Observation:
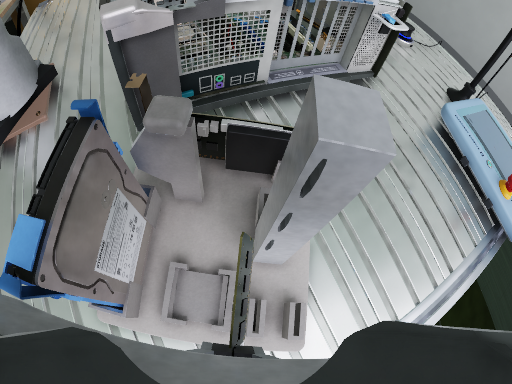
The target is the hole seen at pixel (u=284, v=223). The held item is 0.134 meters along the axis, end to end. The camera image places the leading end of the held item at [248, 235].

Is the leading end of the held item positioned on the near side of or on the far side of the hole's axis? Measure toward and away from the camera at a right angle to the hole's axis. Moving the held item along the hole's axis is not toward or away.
near side
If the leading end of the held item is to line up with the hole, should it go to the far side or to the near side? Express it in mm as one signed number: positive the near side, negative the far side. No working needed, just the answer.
-7
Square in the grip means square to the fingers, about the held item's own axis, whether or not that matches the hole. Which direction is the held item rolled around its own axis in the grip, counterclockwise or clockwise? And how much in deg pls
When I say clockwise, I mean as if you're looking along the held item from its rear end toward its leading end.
16° counterclockwise
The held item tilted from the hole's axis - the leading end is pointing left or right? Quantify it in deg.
1° right
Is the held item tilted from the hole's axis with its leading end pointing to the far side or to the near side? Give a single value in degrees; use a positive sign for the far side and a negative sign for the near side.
-9
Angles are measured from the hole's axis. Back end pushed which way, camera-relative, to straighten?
Toward the camera.
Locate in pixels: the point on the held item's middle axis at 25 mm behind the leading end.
[243, 281]
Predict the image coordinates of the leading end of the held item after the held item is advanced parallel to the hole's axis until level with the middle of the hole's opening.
[250, 216]
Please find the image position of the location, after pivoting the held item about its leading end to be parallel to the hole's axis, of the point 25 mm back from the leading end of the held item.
[243, 281]
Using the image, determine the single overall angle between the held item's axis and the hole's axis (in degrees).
9
